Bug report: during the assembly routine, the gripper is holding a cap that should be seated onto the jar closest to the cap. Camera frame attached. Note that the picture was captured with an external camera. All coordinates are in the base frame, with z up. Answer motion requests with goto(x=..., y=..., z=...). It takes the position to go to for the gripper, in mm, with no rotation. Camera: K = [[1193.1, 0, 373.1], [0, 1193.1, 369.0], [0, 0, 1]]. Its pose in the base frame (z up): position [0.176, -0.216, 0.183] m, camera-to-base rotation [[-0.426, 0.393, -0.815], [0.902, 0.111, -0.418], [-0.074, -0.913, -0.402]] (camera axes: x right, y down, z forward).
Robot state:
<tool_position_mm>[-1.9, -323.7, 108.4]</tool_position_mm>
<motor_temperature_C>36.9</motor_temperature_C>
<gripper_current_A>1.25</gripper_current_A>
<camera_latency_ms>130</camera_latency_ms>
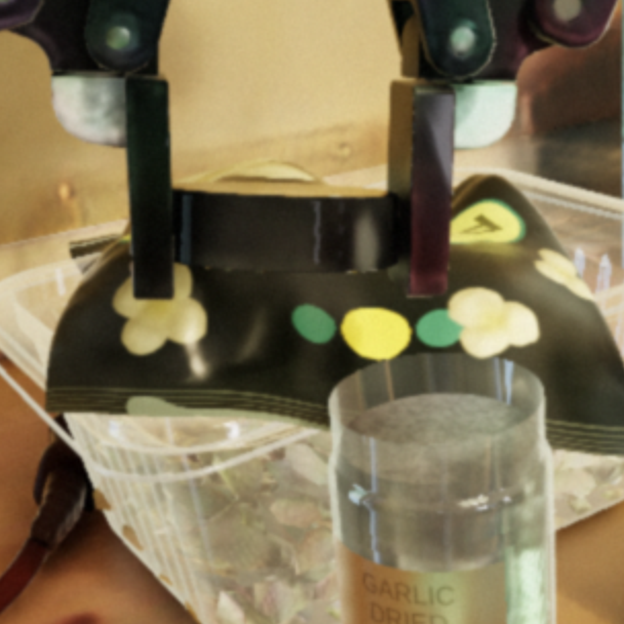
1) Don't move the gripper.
goto(x=-1.9, y=-323.7, z=108.4)

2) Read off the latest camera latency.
130 ms
